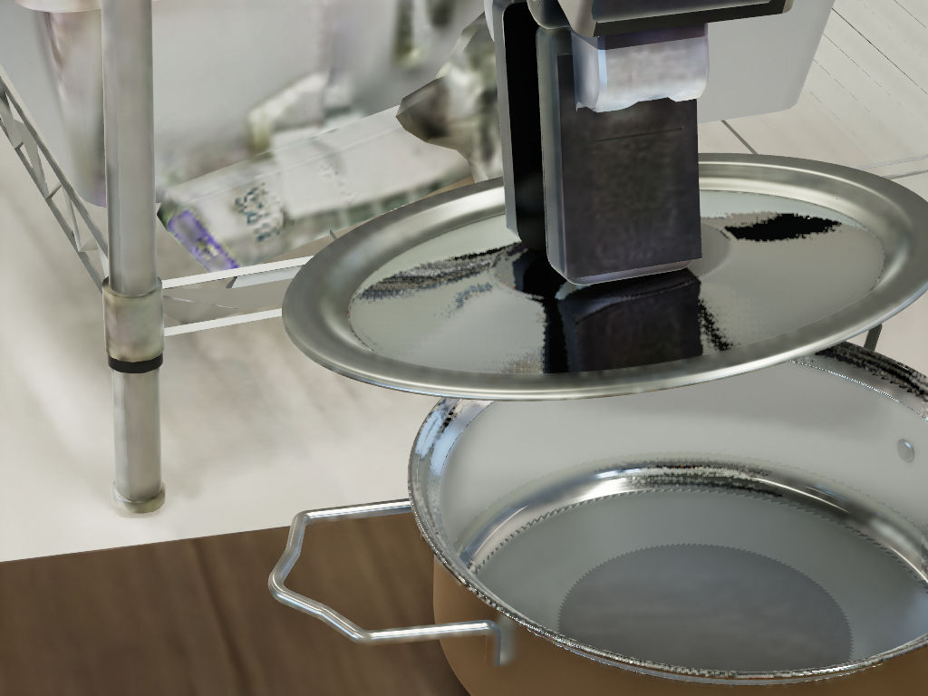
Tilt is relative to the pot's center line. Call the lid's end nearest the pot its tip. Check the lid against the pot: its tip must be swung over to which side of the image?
Left
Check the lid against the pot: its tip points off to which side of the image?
Right
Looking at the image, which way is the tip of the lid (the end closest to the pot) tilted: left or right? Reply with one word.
right
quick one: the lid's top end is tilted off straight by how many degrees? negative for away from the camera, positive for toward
-11°
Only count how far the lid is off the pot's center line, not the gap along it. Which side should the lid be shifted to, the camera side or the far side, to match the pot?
The far side, 16.5 mm.
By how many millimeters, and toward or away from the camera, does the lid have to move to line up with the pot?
16.5 mm away from the camera.
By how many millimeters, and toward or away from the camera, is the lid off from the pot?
16.5 mm toward the camera.
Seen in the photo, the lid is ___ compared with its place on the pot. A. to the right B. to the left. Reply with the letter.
B
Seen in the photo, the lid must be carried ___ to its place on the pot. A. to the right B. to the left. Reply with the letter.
A
